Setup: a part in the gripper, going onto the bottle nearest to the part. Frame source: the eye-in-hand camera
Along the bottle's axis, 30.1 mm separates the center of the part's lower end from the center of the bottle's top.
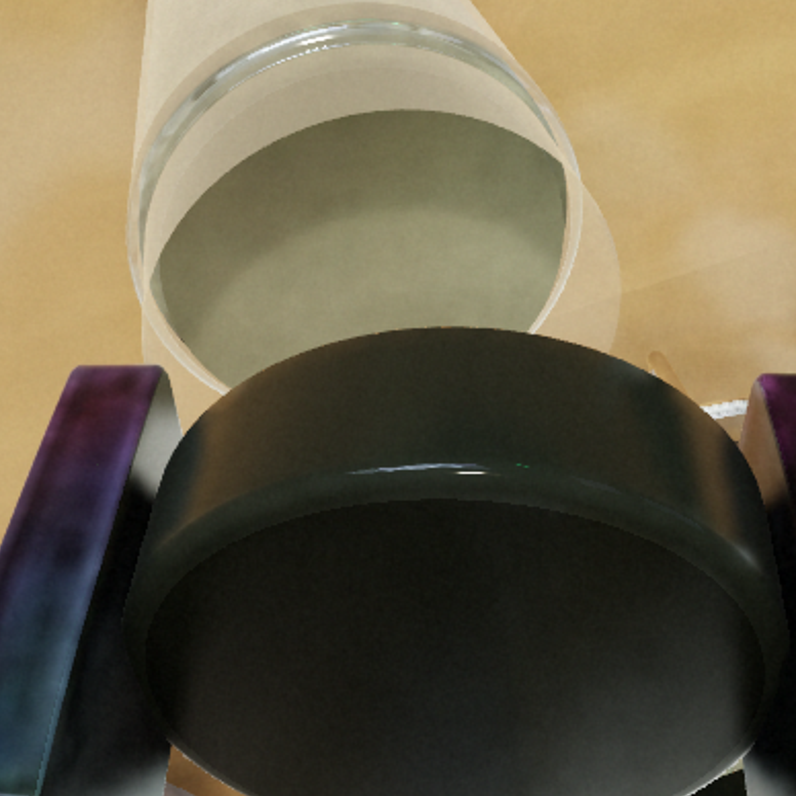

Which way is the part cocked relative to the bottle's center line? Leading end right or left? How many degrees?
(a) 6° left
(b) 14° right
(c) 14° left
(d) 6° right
b
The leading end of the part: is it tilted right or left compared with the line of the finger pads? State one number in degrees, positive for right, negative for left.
1
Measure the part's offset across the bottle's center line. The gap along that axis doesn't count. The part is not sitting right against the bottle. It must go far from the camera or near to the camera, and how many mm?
Near to the camera, by 9 mm.
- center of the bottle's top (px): (366, 260)
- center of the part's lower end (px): (459, 567)
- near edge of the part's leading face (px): (389, 327)
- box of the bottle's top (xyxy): [160, 68, 562, 419]
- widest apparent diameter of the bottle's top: 408 px
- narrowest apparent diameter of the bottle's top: 344 px
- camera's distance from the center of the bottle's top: 9.8 cm
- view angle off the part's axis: 51°
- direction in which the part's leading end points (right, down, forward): [0.07, -0.67, 0.74]
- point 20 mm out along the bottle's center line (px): (406, 397)
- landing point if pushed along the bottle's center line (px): (390, 334)
